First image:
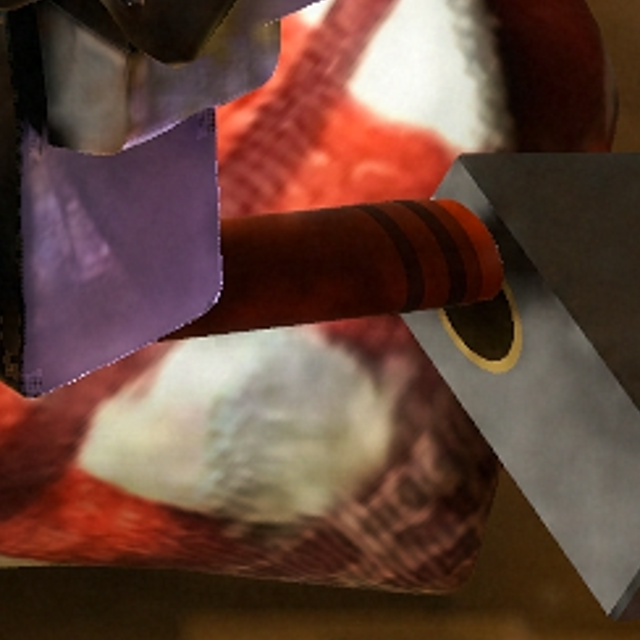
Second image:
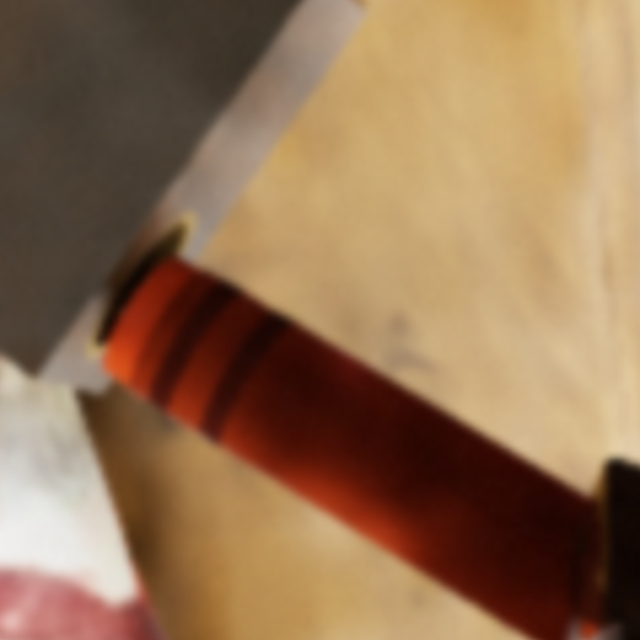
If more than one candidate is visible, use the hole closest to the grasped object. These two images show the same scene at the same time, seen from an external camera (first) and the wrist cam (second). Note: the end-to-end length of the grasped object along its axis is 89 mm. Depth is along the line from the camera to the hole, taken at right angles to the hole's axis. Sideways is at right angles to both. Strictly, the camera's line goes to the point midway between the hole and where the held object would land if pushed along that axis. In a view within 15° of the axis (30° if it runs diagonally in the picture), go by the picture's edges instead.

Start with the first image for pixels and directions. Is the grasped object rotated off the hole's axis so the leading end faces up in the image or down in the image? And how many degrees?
3° up
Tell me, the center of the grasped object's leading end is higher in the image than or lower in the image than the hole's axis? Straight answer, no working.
Higher
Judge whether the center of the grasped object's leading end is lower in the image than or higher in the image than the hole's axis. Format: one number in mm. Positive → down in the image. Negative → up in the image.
-4.8
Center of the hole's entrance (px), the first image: x=474, y=302
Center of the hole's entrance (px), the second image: x=142, y=284
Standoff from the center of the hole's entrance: 2.9 mm
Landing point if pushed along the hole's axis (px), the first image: x=493, y=248
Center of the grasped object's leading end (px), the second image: x=137, y=310
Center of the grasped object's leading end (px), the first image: x=468, y=248
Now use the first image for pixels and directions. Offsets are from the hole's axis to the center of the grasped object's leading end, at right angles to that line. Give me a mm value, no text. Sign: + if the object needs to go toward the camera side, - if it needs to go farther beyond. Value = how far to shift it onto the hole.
-2.8
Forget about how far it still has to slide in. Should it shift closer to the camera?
No
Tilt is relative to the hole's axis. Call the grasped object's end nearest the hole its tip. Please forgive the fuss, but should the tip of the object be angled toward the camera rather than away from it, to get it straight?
Yes
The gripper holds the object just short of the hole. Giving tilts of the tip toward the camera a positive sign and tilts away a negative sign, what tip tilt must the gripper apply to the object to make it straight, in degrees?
+4°
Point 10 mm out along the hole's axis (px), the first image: x=390, y=304
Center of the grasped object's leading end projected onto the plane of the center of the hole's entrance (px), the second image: x=111, y=291
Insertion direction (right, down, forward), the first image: [0.77, -0.03, 0.64]
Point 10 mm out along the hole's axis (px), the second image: x=229, y=350
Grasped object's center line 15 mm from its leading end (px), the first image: x=348, y=261
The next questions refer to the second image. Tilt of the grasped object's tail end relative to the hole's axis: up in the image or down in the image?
Up
